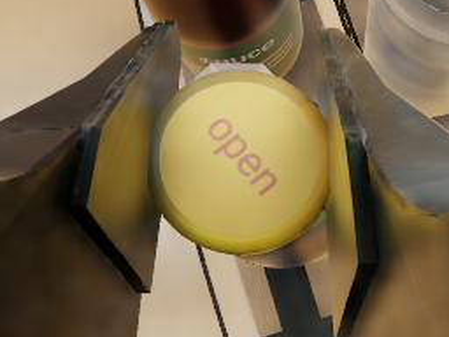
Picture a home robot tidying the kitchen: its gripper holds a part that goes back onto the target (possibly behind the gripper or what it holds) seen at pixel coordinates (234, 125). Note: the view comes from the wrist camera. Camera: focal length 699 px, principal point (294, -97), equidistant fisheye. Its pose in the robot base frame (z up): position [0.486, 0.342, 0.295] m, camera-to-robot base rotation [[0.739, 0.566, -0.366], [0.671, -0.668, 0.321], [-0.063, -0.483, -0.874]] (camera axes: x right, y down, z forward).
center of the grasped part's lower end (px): (241, 168)
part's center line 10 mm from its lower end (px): (239, 160)
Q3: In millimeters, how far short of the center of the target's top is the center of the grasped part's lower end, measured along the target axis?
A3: Can't tell exactly when looking along the axis: roughly 0 to 11 mm. A look from the side would help.
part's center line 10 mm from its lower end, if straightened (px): (234, 161)
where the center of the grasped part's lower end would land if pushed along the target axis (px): (243, 170)
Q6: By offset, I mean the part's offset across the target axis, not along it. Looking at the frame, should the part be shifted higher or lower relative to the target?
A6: Higher
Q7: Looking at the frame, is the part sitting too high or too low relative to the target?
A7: Too low
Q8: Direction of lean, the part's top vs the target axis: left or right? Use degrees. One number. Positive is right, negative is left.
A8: 5
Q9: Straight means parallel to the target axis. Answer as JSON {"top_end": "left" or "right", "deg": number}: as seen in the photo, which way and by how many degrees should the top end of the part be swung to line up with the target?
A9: {"top_end": "left", "deg": 5}
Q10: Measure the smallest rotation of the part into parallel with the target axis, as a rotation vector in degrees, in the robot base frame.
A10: [4, -3, 0]
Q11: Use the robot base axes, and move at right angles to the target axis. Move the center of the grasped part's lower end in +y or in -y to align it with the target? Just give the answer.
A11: +y
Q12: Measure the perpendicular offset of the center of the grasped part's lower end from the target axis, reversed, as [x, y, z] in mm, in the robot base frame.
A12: [-7.3, 5.2, 0.0]
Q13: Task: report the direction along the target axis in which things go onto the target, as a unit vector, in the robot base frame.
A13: [0.00, 0.00, -1.00]
